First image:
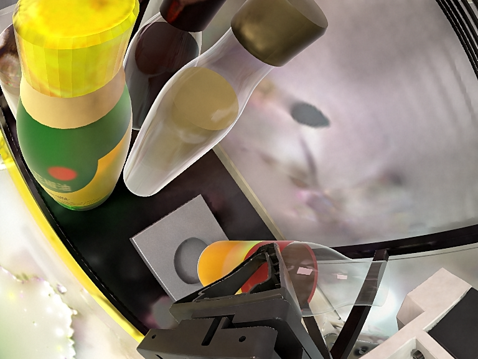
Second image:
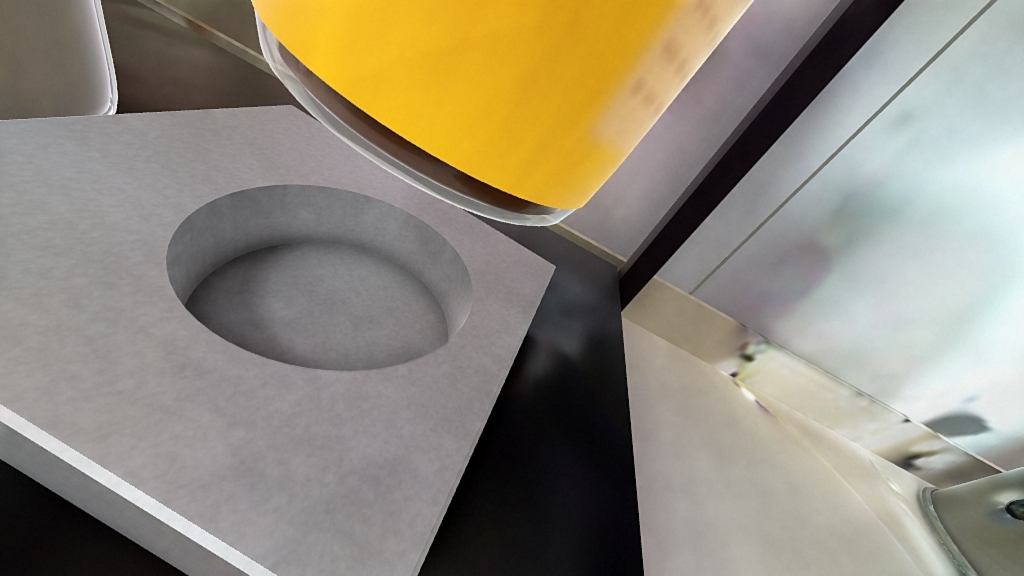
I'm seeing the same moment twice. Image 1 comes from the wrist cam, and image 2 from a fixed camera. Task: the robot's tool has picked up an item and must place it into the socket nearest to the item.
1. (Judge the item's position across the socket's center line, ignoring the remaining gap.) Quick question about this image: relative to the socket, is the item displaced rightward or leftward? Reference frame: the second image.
It's displaced rightward.
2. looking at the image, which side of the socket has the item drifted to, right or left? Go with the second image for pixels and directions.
right
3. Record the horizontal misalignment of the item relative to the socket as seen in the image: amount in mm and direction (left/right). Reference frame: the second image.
9.5 mm right
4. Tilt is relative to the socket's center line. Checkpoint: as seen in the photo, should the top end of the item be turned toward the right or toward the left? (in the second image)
left
